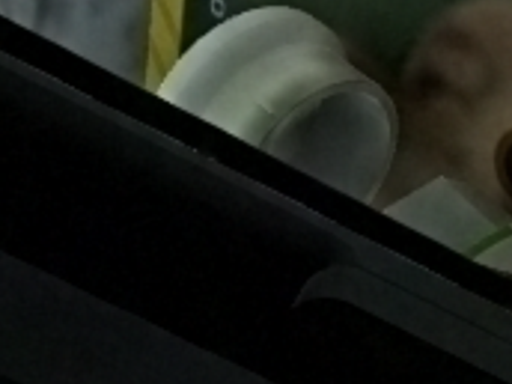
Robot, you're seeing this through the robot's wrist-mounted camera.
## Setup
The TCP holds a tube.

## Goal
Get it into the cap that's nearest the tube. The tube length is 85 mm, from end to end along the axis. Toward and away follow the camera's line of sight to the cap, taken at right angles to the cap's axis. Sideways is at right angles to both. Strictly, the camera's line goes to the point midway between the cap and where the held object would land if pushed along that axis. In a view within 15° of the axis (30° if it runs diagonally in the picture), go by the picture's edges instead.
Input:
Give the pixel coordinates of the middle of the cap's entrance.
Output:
(321, 171)

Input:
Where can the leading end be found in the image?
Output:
(414, 245)

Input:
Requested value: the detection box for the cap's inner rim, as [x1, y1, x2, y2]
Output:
[247, 93, 389, 248]

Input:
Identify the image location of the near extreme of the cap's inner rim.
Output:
(275, 136)

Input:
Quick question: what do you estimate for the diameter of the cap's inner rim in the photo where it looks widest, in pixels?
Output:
183 px

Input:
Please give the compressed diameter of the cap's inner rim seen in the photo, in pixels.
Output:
108 px

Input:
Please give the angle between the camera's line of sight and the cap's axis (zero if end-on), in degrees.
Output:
55 degrees

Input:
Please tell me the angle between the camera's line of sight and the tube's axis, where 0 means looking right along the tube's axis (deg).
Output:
59 degrees

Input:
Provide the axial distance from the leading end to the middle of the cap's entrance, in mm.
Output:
16 mm

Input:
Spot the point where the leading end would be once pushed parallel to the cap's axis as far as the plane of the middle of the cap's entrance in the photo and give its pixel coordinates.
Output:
(334, 185)

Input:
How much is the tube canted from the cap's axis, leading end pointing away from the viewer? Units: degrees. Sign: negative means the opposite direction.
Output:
1

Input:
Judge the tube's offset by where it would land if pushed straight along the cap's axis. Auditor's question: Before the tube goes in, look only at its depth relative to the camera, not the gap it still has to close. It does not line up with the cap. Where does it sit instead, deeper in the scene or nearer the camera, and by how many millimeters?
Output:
Deeper in the scene, 5 mm

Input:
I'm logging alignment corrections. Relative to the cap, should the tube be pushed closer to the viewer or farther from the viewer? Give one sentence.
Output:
It should be pushed closer to the viewer.

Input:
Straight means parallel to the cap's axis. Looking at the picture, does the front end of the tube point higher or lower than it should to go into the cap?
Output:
higher

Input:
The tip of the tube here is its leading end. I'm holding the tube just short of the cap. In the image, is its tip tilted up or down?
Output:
Up

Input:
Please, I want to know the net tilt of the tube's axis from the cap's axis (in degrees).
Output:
5 degrees
